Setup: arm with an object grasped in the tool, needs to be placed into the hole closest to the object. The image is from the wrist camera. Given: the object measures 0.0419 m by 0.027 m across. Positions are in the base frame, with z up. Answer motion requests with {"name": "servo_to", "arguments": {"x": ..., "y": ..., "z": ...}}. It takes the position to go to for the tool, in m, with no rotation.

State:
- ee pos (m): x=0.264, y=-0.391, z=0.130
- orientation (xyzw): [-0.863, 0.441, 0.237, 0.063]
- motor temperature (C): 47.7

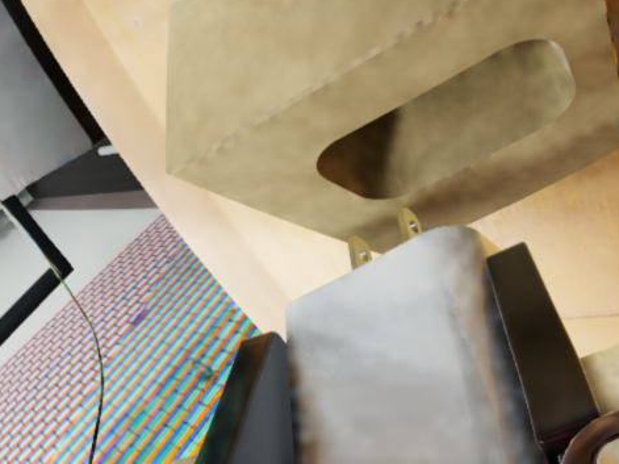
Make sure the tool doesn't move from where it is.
{"name": "servo_to", "arguments": {"x": 0.264, "y": -0.391, "z": 0.130}}
